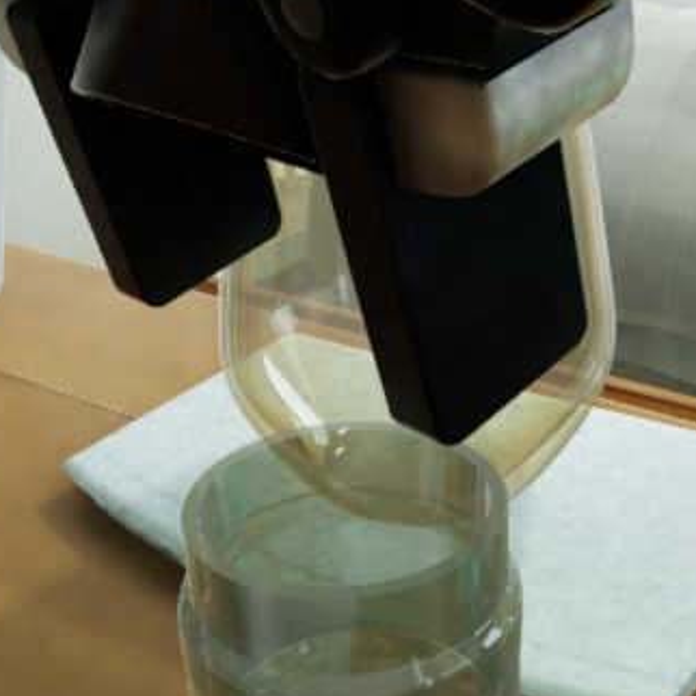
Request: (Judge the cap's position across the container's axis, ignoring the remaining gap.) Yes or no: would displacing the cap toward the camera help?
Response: No
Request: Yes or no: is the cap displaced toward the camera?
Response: Yes
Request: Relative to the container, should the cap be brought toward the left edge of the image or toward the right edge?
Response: It should be brought toward the right edge.
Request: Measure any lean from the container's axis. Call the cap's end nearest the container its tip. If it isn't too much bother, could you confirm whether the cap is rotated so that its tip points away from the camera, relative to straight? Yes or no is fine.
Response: No
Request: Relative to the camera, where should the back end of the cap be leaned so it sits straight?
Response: Toward the camera
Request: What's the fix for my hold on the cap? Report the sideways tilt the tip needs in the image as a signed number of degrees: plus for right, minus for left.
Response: 21°
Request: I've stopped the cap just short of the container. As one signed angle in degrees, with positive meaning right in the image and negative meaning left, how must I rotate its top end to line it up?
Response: -21°
